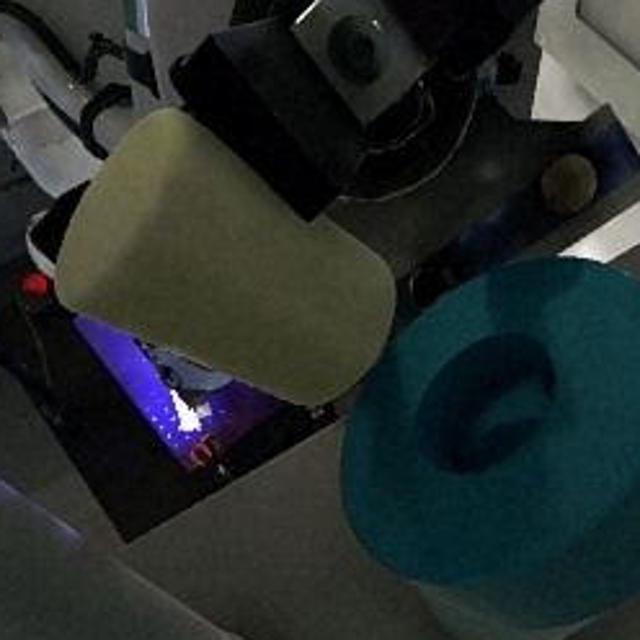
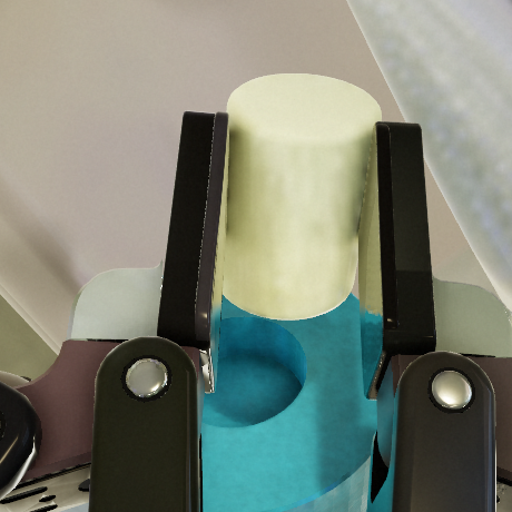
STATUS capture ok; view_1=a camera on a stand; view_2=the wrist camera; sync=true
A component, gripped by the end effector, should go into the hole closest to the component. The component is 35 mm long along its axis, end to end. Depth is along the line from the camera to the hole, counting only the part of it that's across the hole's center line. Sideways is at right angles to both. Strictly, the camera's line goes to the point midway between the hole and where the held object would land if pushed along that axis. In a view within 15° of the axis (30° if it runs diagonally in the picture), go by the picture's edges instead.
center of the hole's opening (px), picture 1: (480, 399)
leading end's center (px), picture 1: (336, 330)
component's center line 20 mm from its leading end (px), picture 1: (225, 261)
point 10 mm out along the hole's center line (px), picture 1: (449, 367)
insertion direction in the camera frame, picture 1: [0.57, 0.52, 0.64]
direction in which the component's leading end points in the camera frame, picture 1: [0.60, 0.34, 0.72]
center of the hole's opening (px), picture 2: (238, 369)
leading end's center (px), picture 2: (284, 279)
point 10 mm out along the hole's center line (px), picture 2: (236, 336)
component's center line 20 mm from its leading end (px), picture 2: (293, 182)
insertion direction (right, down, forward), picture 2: [-0.03, 0.74, 0.68]
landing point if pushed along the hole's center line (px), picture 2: (284, 372)
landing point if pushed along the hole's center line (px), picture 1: (434, 419)
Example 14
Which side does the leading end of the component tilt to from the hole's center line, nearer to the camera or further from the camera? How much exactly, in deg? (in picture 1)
8° further
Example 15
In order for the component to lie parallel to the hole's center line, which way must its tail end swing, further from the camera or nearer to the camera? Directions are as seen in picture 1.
further
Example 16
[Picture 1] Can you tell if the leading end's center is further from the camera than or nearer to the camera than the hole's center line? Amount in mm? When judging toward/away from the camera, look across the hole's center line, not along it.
4.9 mm further
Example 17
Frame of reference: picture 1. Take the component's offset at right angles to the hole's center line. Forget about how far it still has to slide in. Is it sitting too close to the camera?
No
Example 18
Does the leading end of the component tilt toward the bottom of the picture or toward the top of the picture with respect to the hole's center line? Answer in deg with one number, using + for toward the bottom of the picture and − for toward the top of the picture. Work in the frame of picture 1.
-8
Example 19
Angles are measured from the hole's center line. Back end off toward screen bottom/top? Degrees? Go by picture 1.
Toward screen bottom, 8°
